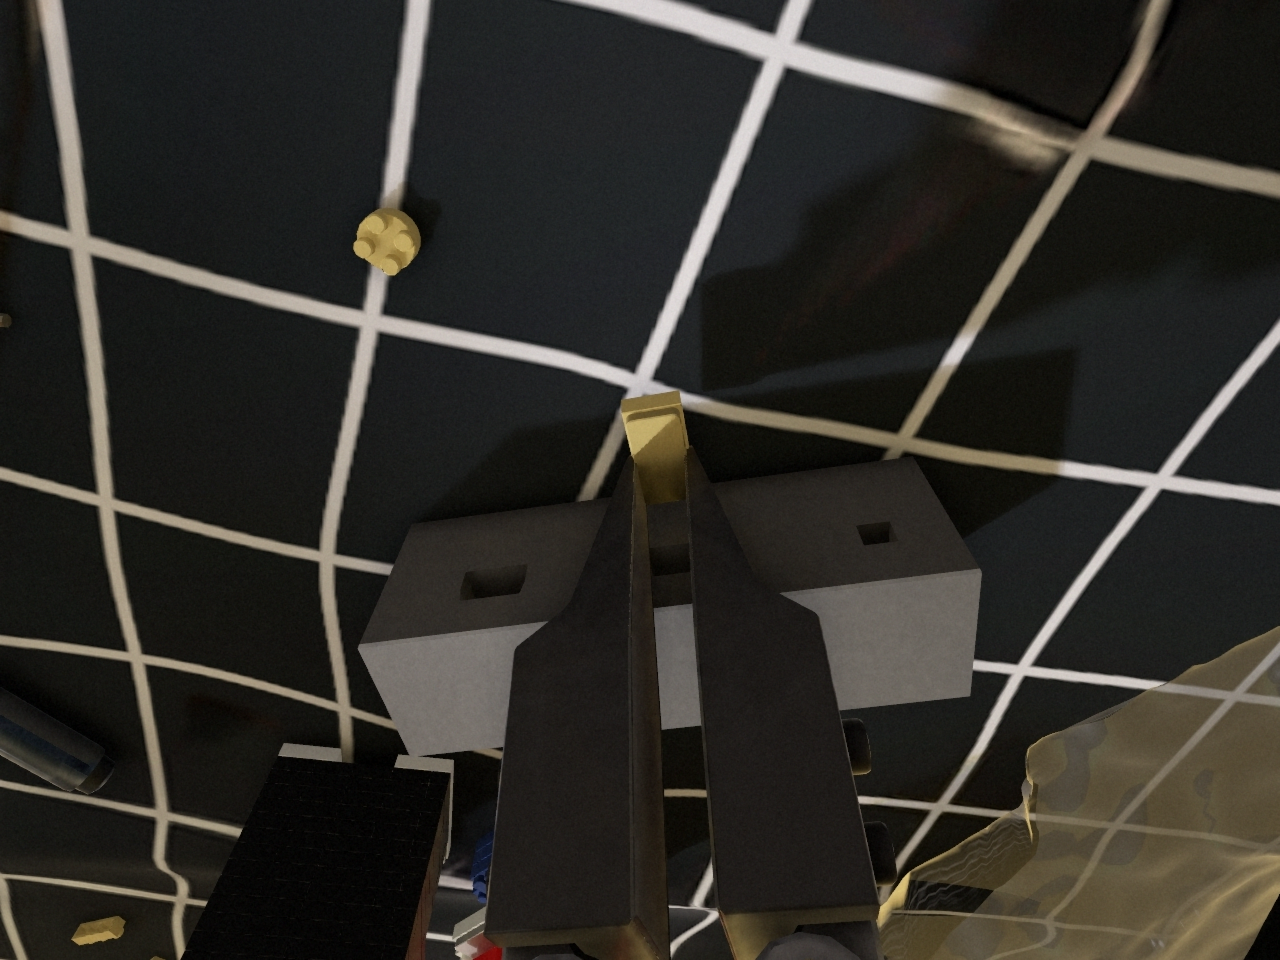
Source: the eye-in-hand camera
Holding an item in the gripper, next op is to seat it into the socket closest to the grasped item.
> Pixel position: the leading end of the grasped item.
(669, 493)
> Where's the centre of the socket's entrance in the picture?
(680, 558)
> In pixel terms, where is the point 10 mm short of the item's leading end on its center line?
(657, 438)
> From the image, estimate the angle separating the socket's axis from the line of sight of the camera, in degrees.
52.2
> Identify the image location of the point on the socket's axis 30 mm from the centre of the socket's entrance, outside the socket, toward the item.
(649, 368)
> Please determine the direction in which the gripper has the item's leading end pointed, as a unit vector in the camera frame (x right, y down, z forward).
[0.18, 0.74, 0.65]
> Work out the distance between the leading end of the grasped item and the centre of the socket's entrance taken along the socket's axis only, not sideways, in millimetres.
9
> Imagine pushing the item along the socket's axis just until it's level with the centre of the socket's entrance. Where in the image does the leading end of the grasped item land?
(677, 545)
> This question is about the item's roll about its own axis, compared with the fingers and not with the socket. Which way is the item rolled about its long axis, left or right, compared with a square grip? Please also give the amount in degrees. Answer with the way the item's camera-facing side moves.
1.7 deg right
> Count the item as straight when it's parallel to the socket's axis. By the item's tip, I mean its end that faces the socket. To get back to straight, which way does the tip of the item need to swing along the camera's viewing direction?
Toward the camera
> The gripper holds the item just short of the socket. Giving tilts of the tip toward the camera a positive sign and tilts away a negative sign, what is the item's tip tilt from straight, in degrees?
-9.0°
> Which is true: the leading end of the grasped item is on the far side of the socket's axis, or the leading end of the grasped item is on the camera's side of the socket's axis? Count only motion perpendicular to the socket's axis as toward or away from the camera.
far side
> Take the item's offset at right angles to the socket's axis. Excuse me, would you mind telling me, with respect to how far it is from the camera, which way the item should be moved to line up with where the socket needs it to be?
Nearer the camera
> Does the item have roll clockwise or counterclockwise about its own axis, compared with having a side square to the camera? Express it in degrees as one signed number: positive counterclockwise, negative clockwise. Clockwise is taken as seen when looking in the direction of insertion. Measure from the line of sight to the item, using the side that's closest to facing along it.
-4.3
